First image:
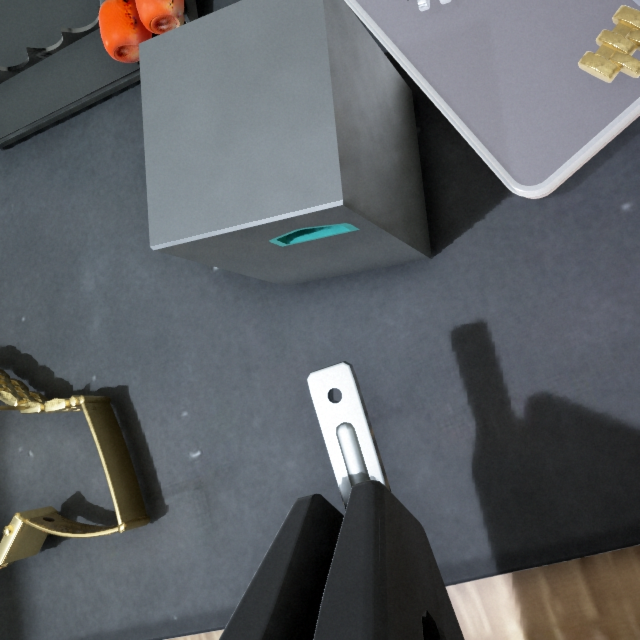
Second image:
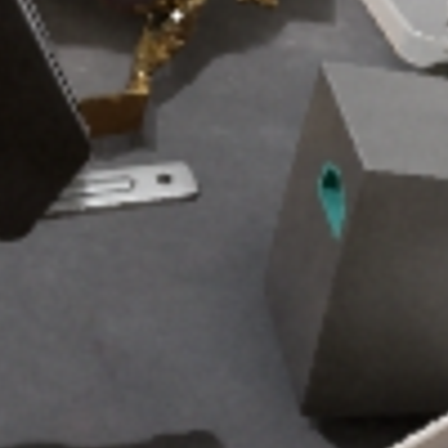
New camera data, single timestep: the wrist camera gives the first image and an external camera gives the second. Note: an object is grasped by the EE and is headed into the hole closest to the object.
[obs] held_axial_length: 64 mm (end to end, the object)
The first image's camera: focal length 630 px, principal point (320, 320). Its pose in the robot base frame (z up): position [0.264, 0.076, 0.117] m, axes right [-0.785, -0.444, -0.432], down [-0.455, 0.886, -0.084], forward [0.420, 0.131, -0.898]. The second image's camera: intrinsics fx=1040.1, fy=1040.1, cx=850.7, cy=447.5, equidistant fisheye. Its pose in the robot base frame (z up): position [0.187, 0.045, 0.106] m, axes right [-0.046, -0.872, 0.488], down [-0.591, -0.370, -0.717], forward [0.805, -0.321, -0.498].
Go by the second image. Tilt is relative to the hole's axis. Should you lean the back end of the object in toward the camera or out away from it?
away

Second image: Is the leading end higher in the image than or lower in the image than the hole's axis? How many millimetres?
0.4 mm higher

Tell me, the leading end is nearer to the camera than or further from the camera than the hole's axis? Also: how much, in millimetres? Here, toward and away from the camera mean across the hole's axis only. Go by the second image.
1.9 mm nearer

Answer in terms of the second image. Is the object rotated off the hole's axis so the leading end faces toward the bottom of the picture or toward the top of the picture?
up

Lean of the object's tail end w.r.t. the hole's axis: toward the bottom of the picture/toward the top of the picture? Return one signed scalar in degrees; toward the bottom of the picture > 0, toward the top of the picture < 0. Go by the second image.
8.6

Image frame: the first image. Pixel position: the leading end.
(327, 366)

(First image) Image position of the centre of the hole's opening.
(310, 233)

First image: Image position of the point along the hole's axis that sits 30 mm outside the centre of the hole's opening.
(328, 439)

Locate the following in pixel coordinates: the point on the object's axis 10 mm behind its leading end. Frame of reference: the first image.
(348, 435)

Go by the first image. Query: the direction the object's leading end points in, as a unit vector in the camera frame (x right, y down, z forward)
[-0.29, -0.95, 0.16]

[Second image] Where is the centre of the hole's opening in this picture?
(332, 192)

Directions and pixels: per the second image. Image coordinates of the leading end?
(194, 180)

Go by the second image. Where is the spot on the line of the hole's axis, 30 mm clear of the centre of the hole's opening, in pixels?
(116, 179)

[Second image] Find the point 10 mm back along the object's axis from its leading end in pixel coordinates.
(120, 188)

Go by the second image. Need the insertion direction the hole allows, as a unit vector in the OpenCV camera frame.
[0.68, -0.04, 0.73]

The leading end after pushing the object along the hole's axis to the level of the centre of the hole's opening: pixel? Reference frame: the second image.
(337, 190)

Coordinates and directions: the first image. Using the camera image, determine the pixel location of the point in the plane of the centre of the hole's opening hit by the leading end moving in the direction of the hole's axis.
(314, 229)
